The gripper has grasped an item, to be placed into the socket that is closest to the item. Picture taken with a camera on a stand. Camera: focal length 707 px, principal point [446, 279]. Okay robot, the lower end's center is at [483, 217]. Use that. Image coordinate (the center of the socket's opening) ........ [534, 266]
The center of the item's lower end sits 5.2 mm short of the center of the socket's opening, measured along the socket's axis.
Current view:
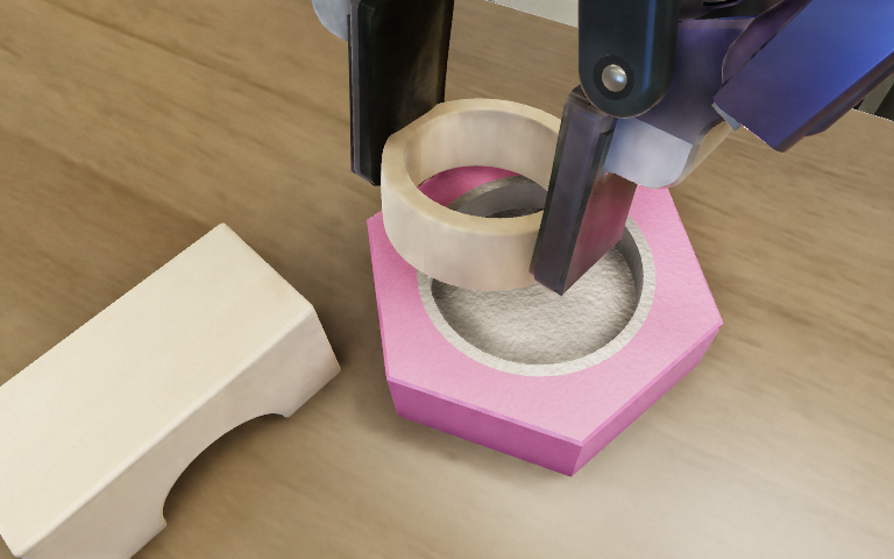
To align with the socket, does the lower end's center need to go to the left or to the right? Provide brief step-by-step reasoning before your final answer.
Lower end at [483, 217], socket at [534, 266]
Gap along the axis ≈ 5.2 mm
Pushed straight in, it lands at [483, 231]
Its miss has a component of 52.4 px to the left
Scale that way ≈ 4.87 px/mm
Offset = 52.4 / 4.87 = 10.8 mm
So: Right
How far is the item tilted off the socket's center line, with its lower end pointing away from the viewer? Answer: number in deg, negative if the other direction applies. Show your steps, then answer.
Lower end at [483, 217]
10 mm back along its center line: [488, 178]
If it were straight, that would be at [483, 186]
The difference has a component of 8.2 px away from the viewer
At about 4.08 px/mm, that's 8.2 / 4.08 = 2.0 mm
Its rear end leans asin(2.0 / 10) = 12° that way, so its lower end points toward the viewer
So: -12
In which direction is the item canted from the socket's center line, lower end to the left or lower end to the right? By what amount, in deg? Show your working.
Lower end at [483, 217]
10 mm back along its center line: [488, 178]
If it were straight, that would be at [483, 186]
The difference has a component of 4.3 px to the right
At about 5.2 px/mm, that's 4.3 / 5.2 = 0.8 mm
Its rear end leans asin(0.8 / 10) = 5° that way, so its lower end points to the left
So: 5° left
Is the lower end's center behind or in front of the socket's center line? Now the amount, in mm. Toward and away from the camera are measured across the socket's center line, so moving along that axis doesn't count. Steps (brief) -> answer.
Lower end at [483, 217], socket at [534, 266]
Gap along the axis ≈ 5.2 mm
Pushed straight in, it lands at [483, 231]
Its miss has a component of 33.2 px away from the viewer
Scale that way ≈ 4.04 px/mm
Offset = 33.2 / 4.04 = 8.2 mm
So: 8.2 mm behind
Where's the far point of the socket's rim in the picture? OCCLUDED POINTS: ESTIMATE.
[536, 183]
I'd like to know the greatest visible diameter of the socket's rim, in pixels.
215
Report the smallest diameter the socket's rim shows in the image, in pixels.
181
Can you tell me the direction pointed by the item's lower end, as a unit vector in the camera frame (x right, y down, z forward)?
[-0.05, 0.67, 0.74]
